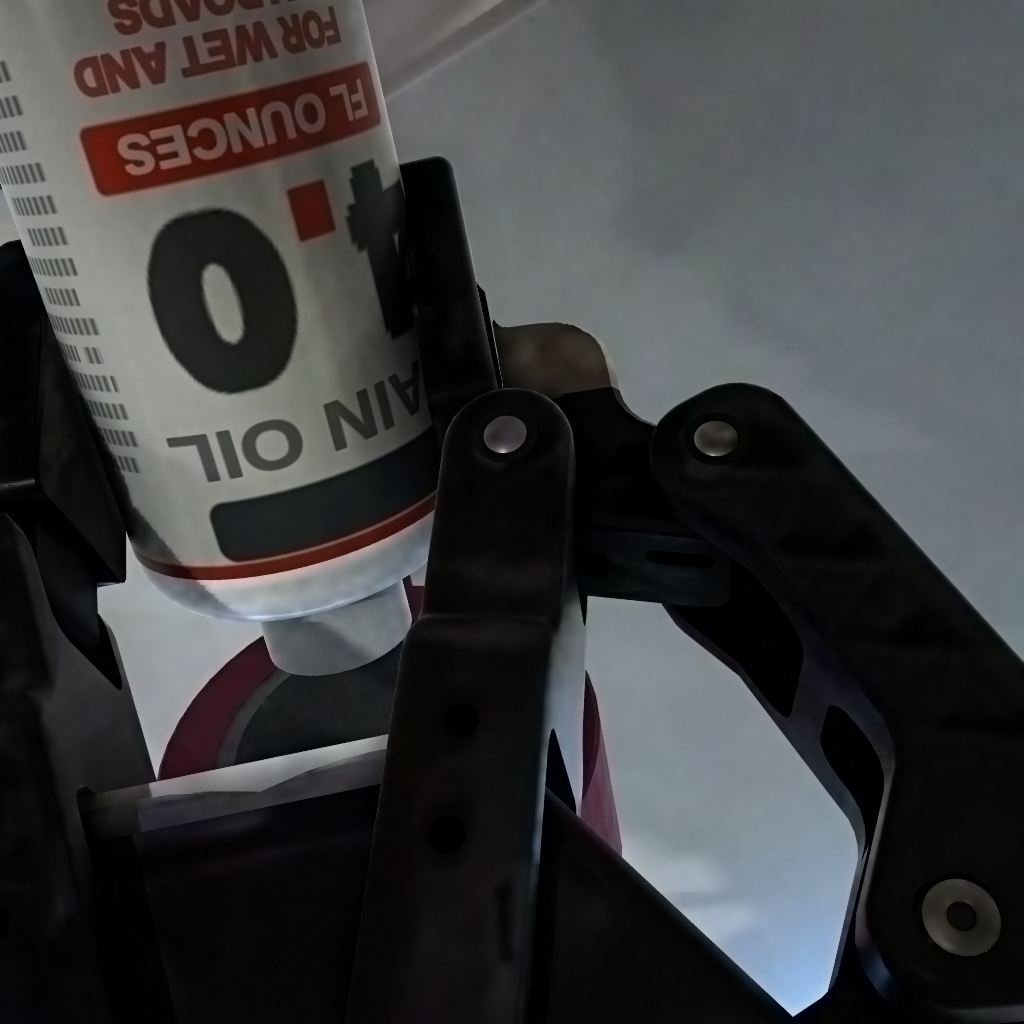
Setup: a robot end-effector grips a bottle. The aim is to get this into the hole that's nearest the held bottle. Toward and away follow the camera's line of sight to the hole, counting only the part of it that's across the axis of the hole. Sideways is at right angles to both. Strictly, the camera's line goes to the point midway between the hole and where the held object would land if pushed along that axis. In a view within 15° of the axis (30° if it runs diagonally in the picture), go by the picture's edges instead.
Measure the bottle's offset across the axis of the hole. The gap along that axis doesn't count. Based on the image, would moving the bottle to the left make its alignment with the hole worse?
No
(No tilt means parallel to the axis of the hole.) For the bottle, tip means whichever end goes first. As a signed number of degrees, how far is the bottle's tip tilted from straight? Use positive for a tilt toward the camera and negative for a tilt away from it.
+15°
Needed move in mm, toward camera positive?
-4.6 mm
